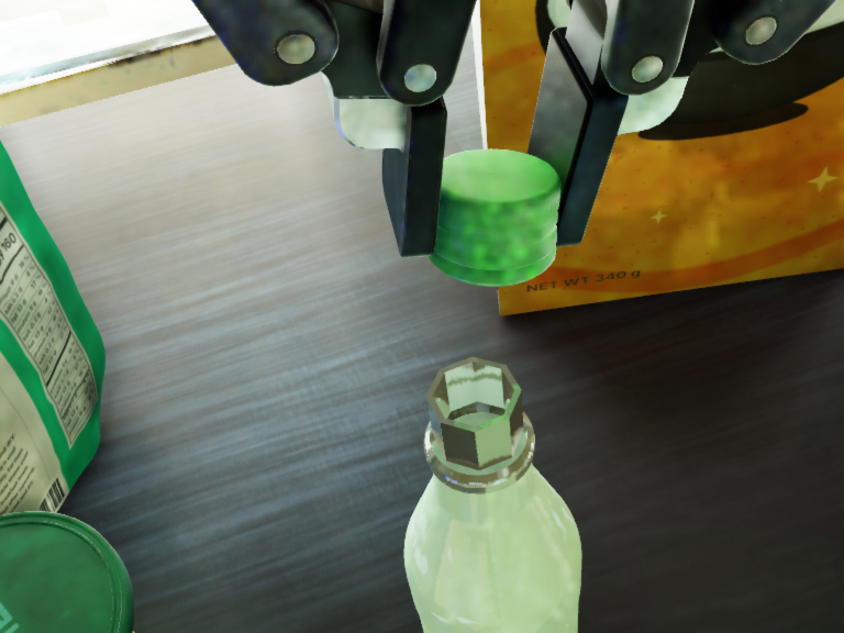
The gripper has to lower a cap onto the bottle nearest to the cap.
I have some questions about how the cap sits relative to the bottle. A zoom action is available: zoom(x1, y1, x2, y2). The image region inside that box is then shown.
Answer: zoom(320, 120, 740, 540)
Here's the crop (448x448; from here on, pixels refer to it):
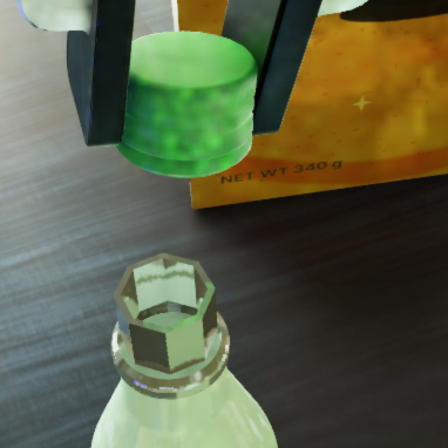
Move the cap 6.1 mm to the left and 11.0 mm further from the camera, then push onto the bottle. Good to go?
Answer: No. That move goes the wrong way. Tilt the cap's rear end 7° to the left and 12° nearer to the camera, pivoting on its bottom. Move the cap 6.1 mm to the left and 11.0 mm nearer to the camera. Then push it straight on.
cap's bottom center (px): (181,145)
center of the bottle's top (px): (164,291)
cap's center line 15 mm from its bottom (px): (185,73)
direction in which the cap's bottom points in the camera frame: [0.00, 0.83, 0.56]
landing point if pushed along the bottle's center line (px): (189,247)
